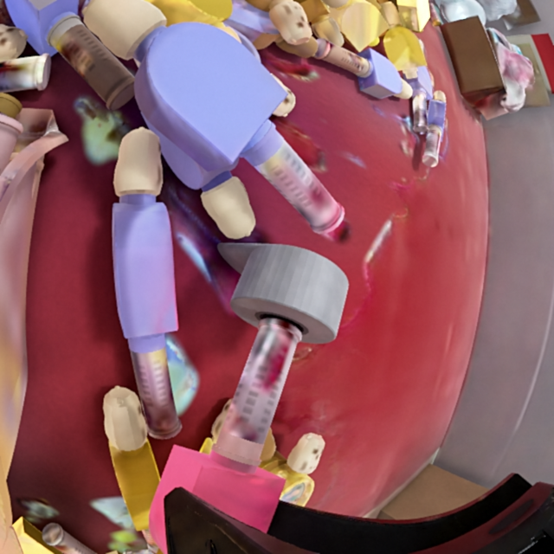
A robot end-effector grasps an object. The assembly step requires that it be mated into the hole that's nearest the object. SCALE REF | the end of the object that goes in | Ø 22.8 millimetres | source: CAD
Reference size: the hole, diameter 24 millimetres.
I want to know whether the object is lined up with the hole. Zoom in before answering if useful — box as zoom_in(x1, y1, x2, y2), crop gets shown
zoom_in(180, 250, 400, 470)
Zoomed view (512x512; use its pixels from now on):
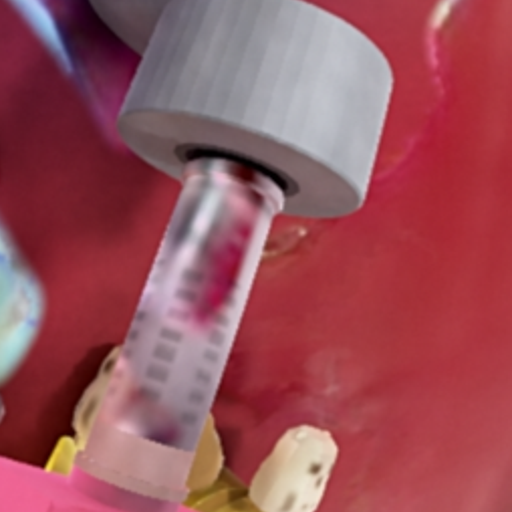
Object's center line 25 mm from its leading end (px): (198, 286)
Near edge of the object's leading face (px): (241, 162)
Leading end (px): (234, 181)
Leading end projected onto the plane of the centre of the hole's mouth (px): (237, 172)
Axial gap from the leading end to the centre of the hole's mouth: 2.1 mm
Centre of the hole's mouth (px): (236, 171)
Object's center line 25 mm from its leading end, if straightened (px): (197, 287)
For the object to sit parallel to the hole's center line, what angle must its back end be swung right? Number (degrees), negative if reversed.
0
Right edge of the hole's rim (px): (288, 189)
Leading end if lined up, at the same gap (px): (233, 180)
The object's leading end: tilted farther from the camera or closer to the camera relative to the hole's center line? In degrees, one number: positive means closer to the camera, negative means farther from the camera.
-6
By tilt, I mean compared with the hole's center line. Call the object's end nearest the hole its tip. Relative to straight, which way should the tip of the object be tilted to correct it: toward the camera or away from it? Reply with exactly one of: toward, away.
toward
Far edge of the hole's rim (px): (231, 185)
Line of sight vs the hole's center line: 74°
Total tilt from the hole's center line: 6°
